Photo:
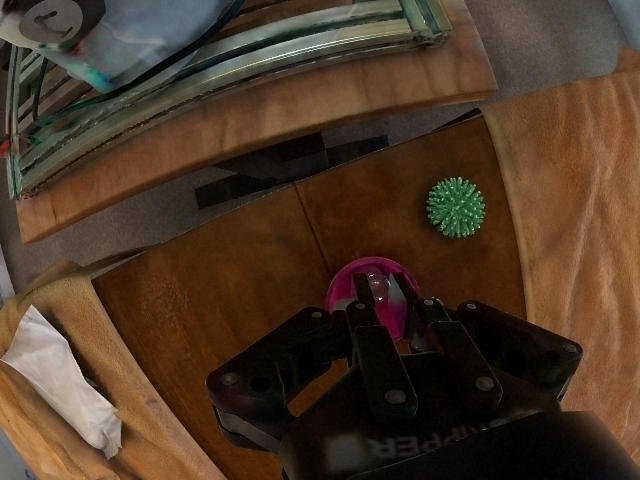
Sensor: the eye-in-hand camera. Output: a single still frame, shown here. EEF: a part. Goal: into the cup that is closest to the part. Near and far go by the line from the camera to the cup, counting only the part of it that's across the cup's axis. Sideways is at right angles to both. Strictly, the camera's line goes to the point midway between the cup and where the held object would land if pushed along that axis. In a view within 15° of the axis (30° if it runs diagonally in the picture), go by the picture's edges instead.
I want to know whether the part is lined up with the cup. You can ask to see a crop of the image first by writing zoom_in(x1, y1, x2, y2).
zoom_in(210, 130, 480, 400)
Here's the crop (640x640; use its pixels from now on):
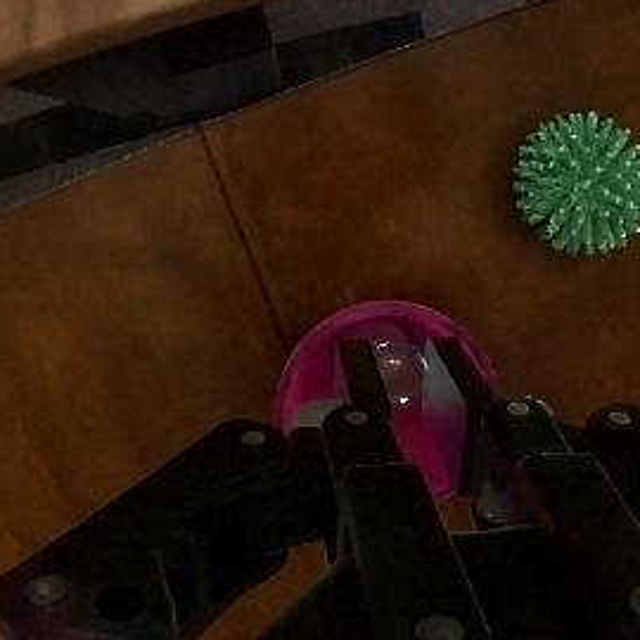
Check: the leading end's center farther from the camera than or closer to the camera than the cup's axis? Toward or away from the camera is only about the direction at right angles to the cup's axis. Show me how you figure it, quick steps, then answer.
Leading end at (392, 369), cup at (388, 418)
Gap along the axis ≈ 7.5 mm
Pushed straight in, it lands at (388, 360)
Its miss has a component of 52.6 px closer to the camera
Scale that way ≈ 3.69 px/mm
Offset = 52.6 / 3.69 = 14.3 mm
Answer: closer
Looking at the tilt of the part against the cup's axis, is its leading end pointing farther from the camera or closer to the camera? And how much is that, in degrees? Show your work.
If it were straight, the part would be seen about 19° from end-on
It's seen about 31° from end-on
Its tail end leans 31 - 19 = 12° farther from the camera, so its leading end points closer to the camera
Answer: closer, 12°
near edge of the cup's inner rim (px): (348, 324)
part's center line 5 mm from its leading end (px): (396, 379)
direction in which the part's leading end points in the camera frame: [-0.01, -0.34, 0.94]
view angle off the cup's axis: 22°
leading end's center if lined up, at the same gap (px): (392, 428)
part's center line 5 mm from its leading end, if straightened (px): (395, 375)
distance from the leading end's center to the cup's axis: 15.3 mm
